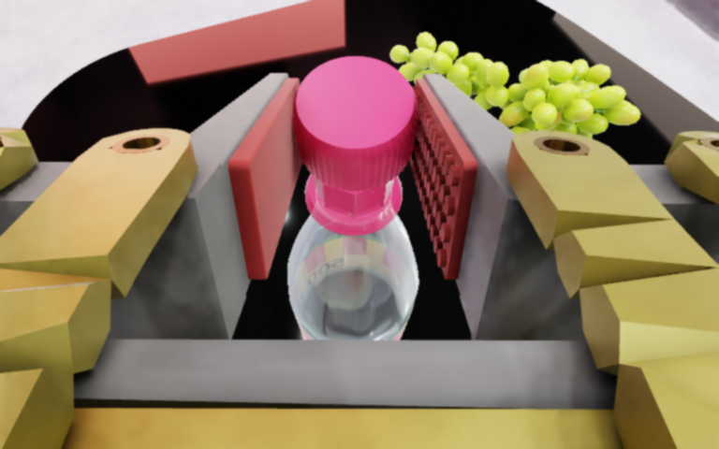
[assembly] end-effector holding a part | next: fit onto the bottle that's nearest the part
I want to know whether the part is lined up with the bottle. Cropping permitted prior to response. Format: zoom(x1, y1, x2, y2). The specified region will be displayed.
zoom(230, 70, 420, 260)
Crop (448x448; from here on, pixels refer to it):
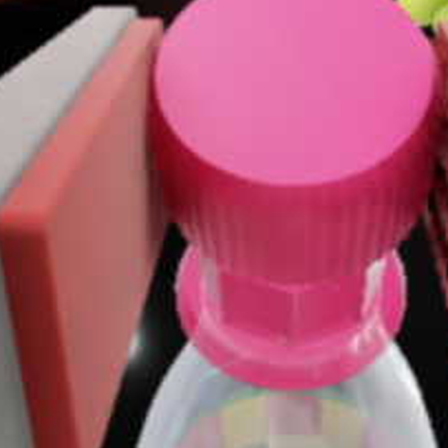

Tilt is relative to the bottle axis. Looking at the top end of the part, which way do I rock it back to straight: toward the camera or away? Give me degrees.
Away from the camera, 6°

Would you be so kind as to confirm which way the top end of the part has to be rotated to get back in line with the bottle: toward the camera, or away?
Away

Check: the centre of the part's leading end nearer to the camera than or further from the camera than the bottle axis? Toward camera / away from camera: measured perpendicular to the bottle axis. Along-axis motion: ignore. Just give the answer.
nearer

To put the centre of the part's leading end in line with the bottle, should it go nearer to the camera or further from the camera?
further
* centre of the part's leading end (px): [295, 168]
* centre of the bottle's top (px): [292, 210]
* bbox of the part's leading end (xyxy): [161, 63, 430, 285]
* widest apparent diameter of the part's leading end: 268 px
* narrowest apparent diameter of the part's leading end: 222 px
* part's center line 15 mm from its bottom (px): [294, 76]
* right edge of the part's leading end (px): [430, 169]
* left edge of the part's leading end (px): [160, 167]
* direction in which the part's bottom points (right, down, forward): [0.00, 0.41, 0.91]
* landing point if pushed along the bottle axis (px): [294, 225]
